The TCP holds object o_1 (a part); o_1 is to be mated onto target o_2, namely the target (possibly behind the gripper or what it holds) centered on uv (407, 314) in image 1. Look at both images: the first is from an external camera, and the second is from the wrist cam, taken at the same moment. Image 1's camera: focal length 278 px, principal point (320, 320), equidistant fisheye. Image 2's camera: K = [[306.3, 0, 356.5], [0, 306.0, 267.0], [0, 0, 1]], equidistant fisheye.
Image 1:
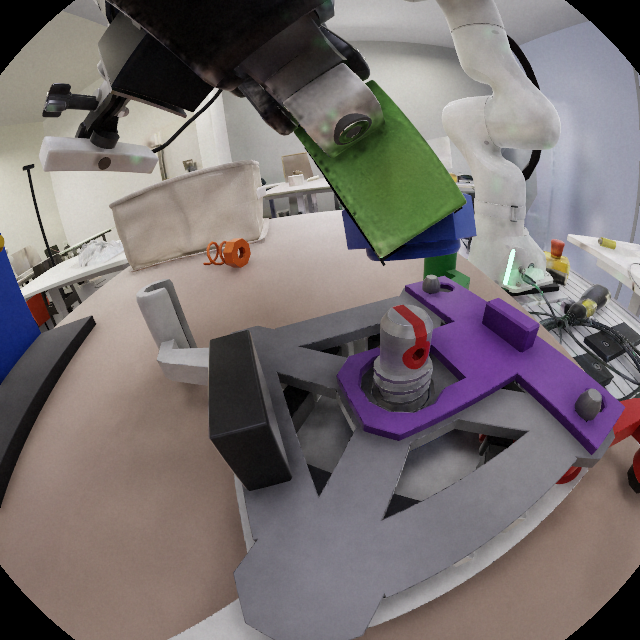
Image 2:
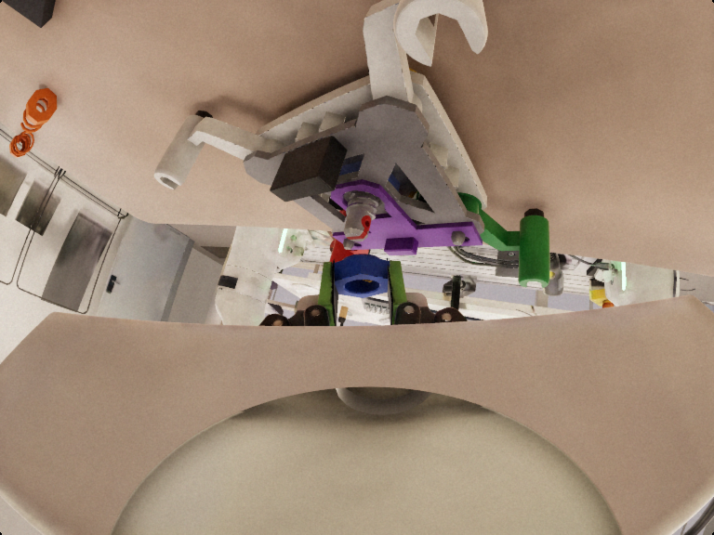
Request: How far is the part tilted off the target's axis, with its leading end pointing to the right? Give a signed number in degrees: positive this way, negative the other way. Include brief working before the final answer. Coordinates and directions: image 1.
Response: Leading end at (414, 255)
10 mm back along its center line: (409, 221)
If it were straight, that would be at (414, 221)
The difference has a component of 5.0 px to the left
At about 3.47 px/mm, that's 5.0 / 3.47 = 1.4 mm
Its back end leans asin(1.4 / 10) = 8° that way, so its leading end points to the right
=> 8
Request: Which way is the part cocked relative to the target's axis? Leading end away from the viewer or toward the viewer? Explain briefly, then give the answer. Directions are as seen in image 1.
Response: If it were straight, the part would be seen about 71° from end-on
It's seen about 86° from end-on
Its back end leans 86 - 71 = 15° away from the viewer, so its leading end points toward the viewer
=> toward
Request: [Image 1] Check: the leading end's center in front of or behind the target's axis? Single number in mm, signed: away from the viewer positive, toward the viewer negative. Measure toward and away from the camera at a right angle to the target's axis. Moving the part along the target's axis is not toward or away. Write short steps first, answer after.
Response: Image 1: leading end at (414, 255), target at (407, 314)
Image 2: leading end at (361, 263), target at (354, 237)
Let g be the gap along the axis, d the offset away from image 1's camera, and s the offset to the right in image 1
s ≈ 1.3 mm
In image 1 it looks 17.4 mm out along the axis: 0.86 g + 0.52 d = 17.4
In image 2 it looks 8.2 mm across the axis (right is positive): 0.99 d + 0.11 s = 8.2
Solving: g = 15.3 mm, d = 8.1 mm
=> 8.1
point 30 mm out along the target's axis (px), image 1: (409, 210)
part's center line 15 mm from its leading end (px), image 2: (362, 285)
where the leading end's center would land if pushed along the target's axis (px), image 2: (366, 241)
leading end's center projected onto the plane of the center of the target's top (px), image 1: (412, 301)
